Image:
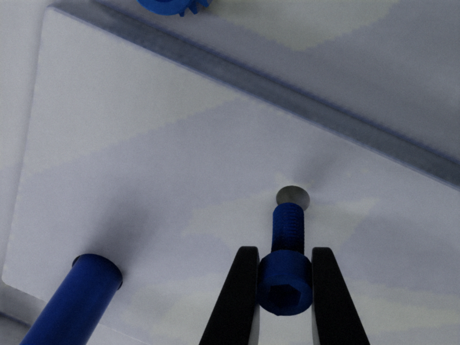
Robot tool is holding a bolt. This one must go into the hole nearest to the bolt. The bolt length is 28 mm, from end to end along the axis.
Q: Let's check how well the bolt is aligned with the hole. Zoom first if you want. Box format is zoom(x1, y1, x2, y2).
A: zoom(230, 110, 400, 280)
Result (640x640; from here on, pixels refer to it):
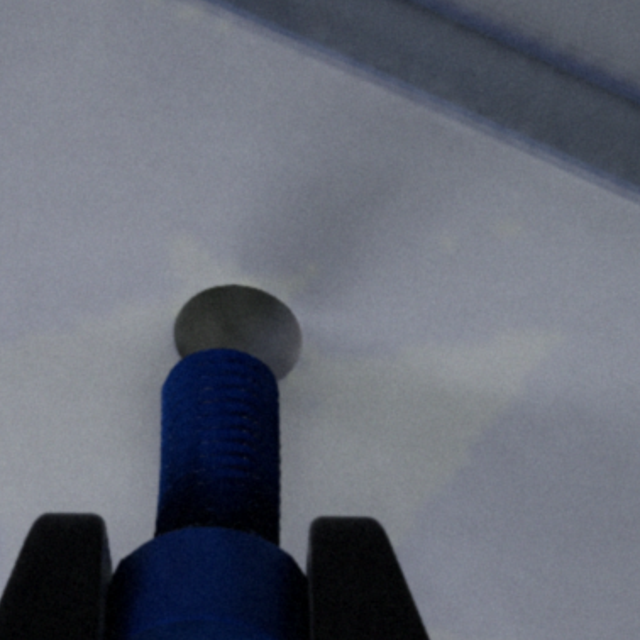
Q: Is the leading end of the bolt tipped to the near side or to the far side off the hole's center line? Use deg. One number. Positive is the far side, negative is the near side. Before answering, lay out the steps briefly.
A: Leading end at (220, 389)
20 mm back along its center line: (211, 599)
If it were straight, that would be at (179, 591)
The difference has a component of 2.3 px to the far side
At about 12.44 px/mm, that's 2.3 / 12.44 = 0.2 mm
Its rear end leans asin(0.2 / 20) = 1° that way, so its leading end points to the near side
Answer: -1
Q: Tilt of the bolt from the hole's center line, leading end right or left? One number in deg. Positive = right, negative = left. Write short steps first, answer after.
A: Leading end at (220, 389)
20 mm back along its center line: (211, 599)
If it were straight, that would be at (179, 591)
The difference has a component of 33.4 px right
At about 17.06 px/mm, that's 33.4 / 17.06 = 2.0 mm
Its rear end leans asin(2.0 / 20) = 6° that way, so its leading end points left
Answer: -6
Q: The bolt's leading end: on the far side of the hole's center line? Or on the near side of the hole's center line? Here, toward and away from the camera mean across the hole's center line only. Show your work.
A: Leading end at (220, 389), hole at (237, 339)
Gap along the axis ≈ 6.8 mm
Pushed straight in, it lands at (232, 330)
Its miss has a component of 6.9 px to the near side
Scale that way ≈ 11.54 px/mm
Offset = 6.9 / 11.54 = 0.6 mm
Answer: near side
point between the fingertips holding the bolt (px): (183, 542)
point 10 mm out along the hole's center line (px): (220, 426)
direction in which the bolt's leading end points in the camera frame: [0.12, -0.56, 0.82]
